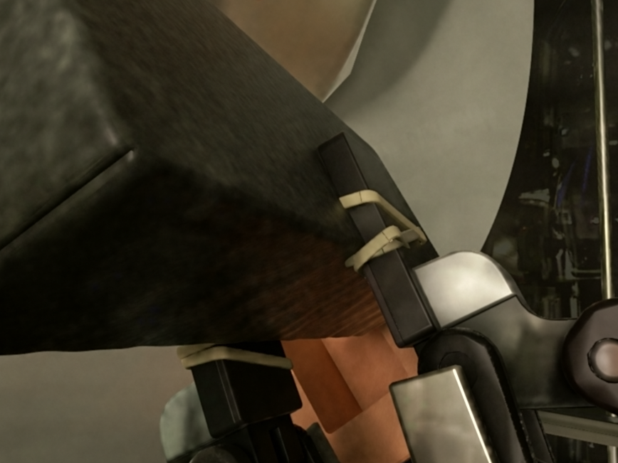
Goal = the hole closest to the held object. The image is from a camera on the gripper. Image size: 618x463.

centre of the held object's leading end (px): [370, 240]
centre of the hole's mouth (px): [328, 338]
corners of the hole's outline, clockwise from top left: [257, 305], [328, 249], [410, 377], [328, 436]
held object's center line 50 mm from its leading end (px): [295, 207]
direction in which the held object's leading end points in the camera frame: [0.36, 0.22, 0.91]
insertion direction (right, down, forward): [0.35, 0.27, 0.90]
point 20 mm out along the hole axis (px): [301, 336]
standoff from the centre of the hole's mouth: 16.6 mm
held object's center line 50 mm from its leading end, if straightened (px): [296, 197]
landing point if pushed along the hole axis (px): [386, 249]
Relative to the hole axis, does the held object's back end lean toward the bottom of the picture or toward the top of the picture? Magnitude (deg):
down, 2.6°
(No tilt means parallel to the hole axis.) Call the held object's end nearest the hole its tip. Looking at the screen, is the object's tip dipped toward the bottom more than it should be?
No
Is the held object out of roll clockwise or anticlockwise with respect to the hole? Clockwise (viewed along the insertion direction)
clockwise
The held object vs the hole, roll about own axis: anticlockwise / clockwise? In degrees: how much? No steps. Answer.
clockwise, 5.6°
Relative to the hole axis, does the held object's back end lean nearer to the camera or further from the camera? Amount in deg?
nearer, 0.5°
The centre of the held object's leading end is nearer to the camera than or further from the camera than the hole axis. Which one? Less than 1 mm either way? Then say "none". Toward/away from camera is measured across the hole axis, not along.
nearer
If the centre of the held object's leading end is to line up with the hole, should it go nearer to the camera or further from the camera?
further
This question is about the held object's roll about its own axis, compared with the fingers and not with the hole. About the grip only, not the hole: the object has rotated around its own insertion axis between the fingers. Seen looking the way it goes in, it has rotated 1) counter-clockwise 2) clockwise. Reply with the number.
1
